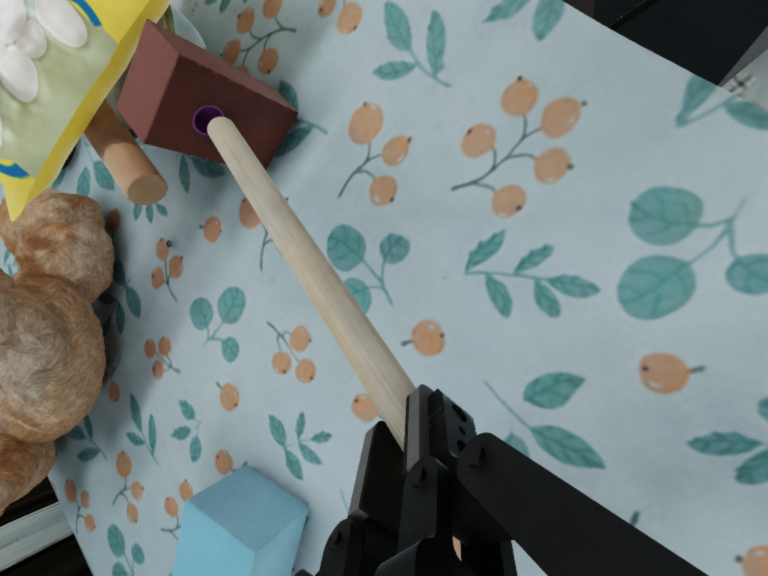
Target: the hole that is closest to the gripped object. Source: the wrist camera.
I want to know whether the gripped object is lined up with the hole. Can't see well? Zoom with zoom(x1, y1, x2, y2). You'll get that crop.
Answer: zoom(180, 60, 310, 190)
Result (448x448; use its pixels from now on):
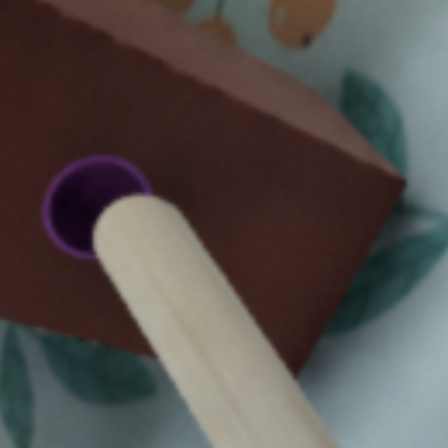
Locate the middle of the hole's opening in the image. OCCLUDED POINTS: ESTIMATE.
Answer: (99, 209)
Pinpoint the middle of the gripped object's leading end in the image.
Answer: (141, 238)
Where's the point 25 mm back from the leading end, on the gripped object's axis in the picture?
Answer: (190, 313)
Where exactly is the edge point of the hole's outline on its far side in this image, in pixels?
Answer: (128, 242)
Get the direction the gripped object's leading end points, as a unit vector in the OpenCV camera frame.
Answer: [-0.54, -0.72, 0.44]
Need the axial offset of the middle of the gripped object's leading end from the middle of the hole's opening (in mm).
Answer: 19 mm
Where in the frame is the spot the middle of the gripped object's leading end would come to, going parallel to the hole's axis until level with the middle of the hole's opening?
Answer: (89, 178)
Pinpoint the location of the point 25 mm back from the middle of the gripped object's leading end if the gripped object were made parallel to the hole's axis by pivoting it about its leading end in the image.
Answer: (213, 321)
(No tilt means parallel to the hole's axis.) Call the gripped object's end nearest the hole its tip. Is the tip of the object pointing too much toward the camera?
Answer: No
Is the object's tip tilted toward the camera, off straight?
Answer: No.
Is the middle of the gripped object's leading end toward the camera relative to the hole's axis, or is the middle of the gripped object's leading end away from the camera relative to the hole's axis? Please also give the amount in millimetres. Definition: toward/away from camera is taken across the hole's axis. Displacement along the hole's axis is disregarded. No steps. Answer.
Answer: Toward, 6 mm
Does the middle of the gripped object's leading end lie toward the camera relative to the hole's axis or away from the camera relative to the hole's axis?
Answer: Toward
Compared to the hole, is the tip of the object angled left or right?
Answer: Right.
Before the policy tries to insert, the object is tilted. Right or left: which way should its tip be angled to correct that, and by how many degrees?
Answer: Left, 5 degrees
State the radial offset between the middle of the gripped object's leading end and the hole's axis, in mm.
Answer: 7 mm
